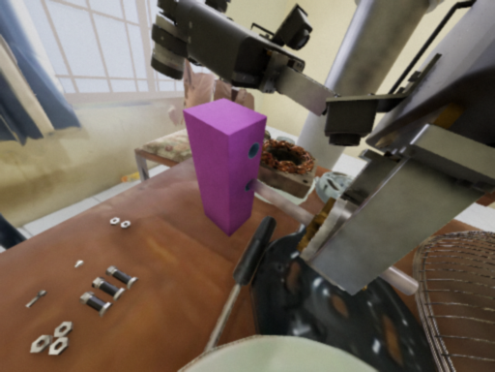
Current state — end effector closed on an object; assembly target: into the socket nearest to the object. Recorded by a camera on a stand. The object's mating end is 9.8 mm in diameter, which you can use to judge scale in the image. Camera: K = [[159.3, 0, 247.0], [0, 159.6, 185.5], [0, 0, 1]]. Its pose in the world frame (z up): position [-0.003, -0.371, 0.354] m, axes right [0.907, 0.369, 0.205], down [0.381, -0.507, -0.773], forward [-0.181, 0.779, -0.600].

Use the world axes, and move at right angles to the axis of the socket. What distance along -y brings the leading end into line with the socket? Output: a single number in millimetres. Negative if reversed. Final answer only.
1.7

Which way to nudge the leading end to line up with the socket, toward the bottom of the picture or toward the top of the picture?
down

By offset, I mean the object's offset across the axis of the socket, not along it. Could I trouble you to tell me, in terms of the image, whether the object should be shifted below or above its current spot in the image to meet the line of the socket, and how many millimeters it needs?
Below, 2.9 mm

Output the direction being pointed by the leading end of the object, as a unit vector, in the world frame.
[-0.95, 0.30, -0.01]

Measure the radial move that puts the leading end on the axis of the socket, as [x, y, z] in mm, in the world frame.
[-0.5, -1.7, -2.3]

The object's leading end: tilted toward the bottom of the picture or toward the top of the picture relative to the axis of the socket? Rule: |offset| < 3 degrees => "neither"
neither

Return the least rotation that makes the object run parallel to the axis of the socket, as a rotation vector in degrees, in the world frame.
[0, 0, 0]
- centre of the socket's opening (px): (249, 185)
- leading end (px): (251, 182)
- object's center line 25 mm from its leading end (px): (275, 198)
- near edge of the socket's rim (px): (247, 183)
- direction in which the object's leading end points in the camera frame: [-0.76, -0.51, 0.41]

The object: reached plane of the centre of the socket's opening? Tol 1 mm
yes
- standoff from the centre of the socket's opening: 0.4 mm
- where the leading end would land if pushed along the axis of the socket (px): (251, 182)
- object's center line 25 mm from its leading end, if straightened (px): (274, 198)
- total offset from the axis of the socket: 2.9 mm
